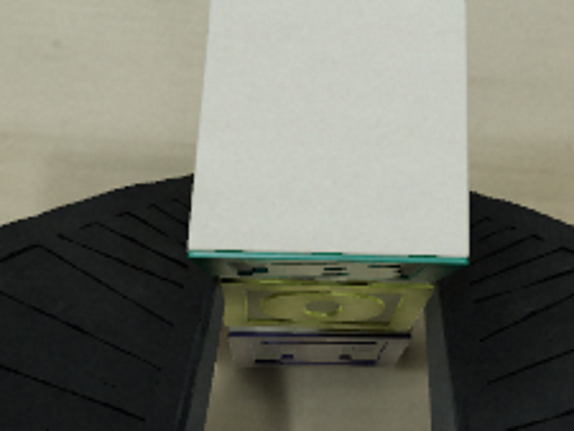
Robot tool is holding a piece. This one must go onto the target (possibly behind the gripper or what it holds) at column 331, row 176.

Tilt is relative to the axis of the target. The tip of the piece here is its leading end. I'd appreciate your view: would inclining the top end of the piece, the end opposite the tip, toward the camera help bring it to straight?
No
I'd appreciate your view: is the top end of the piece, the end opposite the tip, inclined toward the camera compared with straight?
Yes
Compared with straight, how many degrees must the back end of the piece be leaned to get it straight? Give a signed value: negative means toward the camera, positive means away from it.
+10°
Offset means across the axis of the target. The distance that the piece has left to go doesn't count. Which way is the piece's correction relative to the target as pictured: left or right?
Right
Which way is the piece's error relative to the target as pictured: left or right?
Left
